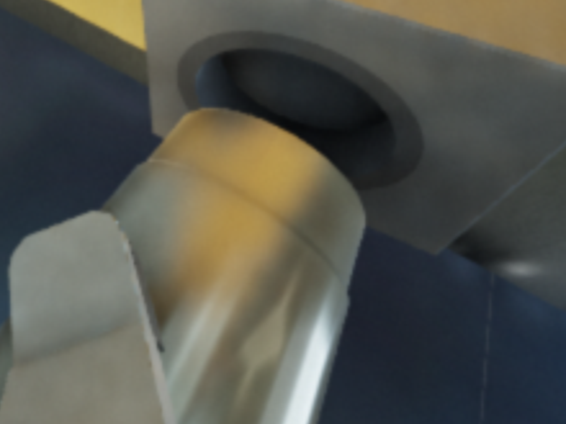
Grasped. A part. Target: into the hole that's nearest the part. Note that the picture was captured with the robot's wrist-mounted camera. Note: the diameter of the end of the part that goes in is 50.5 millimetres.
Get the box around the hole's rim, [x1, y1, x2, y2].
[195, 48, 395, 177]

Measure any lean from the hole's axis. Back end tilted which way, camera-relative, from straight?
Away from the camera.

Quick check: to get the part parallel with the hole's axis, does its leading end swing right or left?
left

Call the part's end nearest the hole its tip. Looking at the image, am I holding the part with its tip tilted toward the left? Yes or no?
No

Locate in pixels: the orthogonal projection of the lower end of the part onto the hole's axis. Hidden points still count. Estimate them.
[266, 170]

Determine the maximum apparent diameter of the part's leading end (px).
208 px

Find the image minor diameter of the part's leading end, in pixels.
81 px

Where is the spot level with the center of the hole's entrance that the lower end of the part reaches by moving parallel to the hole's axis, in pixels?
[286, 118]

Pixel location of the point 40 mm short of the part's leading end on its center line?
[182, 327]

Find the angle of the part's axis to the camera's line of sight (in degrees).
66°

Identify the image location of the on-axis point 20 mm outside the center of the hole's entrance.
[261, 183]

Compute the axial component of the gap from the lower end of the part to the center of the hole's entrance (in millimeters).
16.2 mm

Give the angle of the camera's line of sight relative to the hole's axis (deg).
57°

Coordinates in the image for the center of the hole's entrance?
[286, 118]

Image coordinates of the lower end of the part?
[266, 170]

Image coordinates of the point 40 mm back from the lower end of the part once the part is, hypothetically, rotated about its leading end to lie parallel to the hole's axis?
[201, 339]
